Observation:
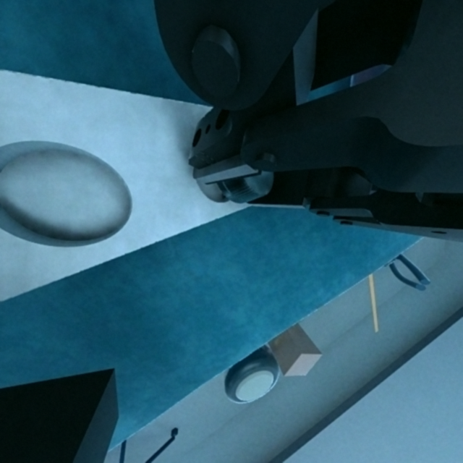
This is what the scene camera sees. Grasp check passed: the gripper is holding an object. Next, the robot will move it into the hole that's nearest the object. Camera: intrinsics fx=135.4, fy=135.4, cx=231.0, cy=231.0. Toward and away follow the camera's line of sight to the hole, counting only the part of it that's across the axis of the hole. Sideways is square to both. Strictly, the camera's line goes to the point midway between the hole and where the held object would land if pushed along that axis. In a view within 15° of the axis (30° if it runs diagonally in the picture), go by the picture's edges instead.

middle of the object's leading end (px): (235, 176)
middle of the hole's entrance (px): (220, 174)
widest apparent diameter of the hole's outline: 62 px
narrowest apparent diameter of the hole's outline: 46 px
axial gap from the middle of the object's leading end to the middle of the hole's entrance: 6.3 mm
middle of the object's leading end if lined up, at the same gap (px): (227, 172)
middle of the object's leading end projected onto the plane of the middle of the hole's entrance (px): (228, 177)
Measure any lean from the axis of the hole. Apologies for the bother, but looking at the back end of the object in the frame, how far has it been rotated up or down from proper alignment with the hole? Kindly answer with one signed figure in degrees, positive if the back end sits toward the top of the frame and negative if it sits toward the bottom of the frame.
+11°
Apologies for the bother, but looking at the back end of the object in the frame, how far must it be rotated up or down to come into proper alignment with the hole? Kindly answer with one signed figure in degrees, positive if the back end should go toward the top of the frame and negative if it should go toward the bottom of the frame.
-11°
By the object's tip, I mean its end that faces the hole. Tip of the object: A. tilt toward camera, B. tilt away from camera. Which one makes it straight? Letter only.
B
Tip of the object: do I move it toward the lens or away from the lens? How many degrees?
Away from the lens, 9°
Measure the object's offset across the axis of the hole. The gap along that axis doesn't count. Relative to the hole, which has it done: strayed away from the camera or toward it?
away
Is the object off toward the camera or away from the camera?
away from the camera
